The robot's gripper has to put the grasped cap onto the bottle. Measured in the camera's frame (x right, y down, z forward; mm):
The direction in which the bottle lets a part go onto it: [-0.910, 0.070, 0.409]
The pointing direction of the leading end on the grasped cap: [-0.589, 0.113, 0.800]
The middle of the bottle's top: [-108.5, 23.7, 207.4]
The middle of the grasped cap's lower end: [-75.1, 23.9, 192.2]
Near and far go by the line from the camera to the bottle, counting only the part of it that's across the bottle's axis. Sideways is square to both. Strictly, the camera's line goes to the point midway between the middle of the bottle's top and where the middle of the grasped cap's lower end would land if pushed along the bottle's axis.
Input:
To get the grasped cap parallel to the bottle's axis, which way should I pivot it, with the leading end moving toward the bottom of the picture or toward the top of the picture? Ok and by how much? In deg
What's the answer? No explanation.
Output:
0.6° up

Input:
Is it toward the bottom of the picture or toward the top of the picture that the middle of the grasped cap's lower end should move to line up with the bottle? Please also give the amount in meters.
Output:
0.003 m up

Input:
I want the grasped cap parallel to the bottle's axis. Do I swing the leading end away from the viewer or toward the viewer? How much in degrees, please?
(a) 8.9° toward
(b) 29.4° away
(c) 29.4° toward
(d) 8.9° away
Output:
c
